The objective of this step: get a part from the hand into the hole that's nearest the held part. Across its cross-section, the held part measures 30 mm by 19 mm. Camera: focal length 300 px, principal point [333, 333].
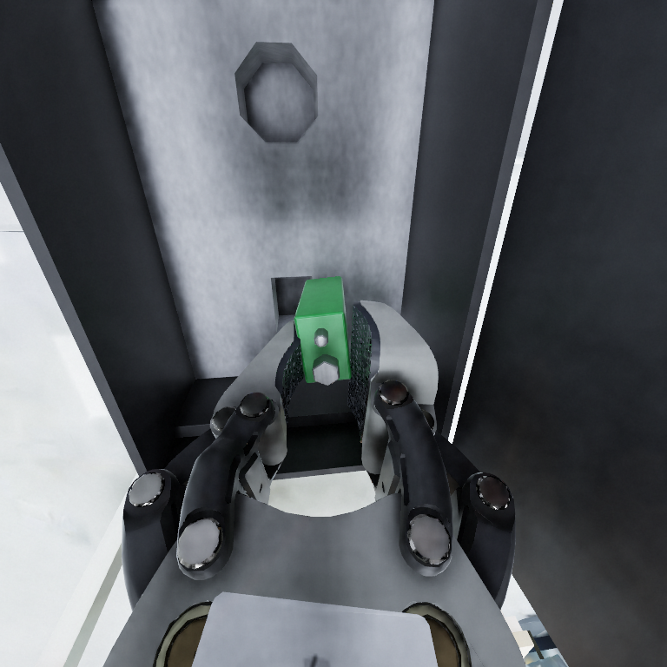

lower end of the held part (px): [327, 304]
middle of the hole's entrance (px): [293, 305]
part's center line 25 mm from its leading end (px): [325, 323]
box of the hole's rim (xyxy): [270, 275, 314, 333]
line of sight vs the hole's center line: 23°
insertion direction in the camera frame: [-0.11, -0.47, 0.88]
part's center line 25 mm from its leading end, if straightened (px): [332, 325]
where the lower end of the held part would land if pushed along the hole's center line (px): [326, 302]
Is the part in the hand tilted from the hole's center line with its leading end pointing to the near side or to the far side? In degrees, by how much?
far side, 2°
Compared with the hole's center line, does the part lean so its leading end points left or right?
right
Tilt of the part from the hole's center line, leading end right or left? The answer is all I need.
right
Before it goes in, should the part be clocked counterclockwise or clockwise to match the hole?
clockwise
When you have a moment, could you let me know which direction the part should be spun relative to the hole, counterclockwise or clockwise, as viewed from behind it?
Clockwise
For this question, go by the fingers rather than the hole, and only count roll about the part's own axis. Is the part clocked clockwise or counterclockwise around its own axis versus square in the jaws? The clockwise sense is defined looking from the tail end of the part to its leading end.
counterclockwise
